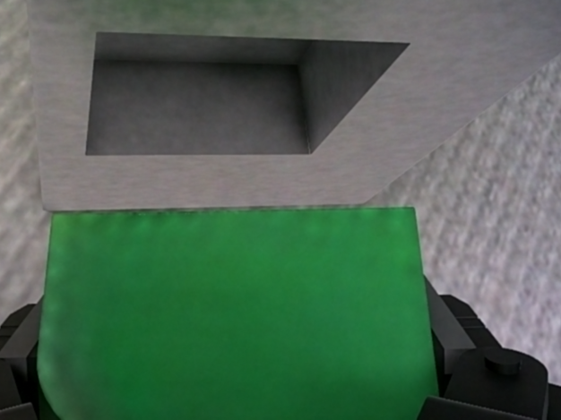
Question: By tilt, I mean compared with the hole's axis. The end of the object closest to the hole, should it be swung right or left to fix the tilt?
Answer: It should be swung left.

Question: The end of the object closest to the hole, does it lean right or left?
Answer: It leans right.

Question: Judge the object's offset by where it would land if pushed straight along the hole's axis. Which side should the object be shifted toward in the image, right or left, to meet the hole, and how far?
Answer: Right, 0.6 mm

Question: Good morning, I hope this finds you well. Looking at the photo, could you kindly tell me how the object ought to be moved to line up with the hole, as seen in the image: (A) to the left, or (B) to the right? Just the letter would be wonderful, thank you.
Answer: B

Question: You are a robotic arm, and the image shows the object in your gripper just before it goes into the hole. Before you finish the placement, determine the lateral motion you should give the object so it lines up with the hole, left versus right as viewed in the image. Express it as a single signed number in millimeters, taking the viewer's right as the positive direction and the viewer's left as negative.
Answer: +0.6 mm
